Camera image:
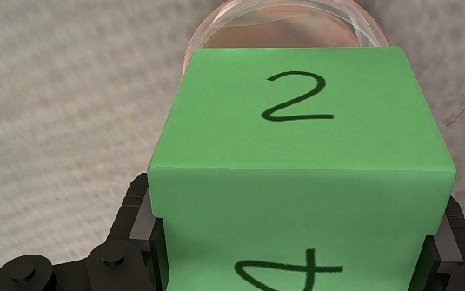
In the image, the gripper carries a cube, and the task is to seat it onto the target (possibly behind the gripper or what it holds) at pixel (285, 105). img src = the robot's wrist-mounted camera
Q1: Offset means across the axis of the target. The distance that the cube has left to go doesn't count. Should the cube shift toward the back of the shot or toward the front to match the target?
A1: Toward the front
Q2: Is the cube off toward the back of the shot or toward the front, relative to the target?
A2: Toward the back
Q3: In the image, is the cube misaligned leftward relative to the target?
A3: No
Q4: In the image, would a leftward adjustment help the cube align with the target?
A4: Yes
